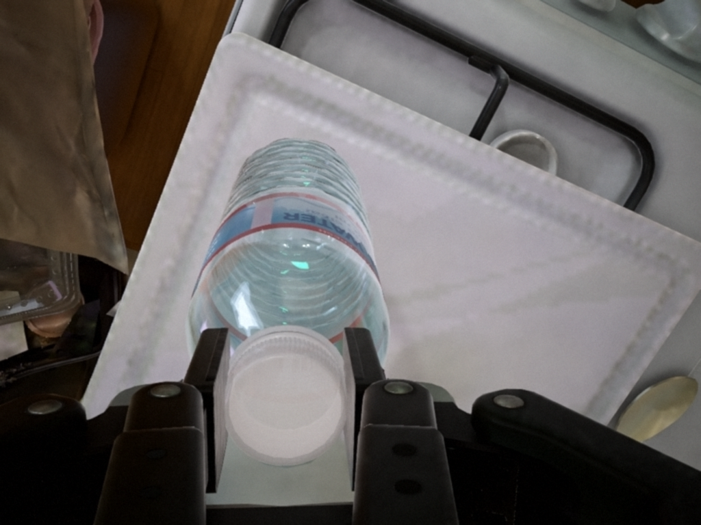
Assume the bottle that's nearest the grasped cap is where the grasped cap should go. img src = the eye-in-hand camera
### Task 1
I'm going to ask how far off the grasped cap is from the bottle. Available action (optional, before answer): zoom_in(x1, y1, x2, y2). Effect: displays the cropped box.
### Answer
zoom_in(190, 170, 530, 510)
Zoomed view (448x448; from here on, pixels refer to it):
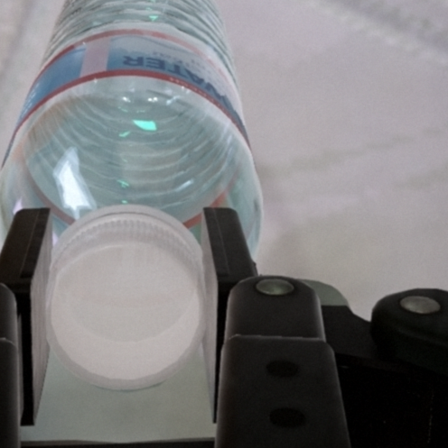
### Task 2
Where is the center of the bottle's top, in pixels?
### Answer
[126, 339]
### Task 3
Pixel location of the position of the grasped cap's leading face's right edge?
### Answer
[207, 282]
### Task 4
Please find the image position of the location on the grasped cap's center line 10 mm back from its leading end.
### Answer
[125, 305]
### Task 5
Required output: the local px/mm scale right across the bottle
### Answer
5.4
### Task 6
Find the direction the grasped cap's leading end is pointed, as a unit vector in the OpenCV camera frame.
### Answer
[-0.07, -0.25, 0.97]
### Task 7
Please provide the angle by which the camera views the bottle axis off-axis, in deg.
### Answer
35
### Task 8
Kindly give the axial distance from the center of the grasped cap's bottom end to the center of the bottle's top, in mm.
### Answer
5.1
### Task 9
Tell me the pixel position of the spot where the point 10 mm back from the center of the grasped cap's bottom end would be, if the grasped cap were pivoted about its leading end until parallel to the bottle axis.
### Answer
[125, 312]
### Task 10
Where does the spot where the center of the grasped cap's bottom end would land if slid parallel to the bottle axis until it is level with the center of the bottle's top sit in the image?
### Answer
[127, 265]
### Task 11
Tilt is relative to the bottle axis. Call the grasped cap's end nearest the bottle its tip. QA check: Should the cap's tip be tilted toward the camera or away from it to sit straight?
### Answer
The tip should be tilted 7° toward the camera.
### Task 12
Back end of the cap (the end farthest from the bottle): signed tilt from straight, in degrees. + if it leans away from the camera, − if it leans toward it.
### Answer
-7°
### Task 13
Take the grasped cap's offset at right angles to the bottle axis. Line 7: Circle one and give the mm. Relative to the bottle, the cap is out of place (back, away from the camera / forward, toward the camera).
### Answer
Forward, toward the camera, 16.1 mm
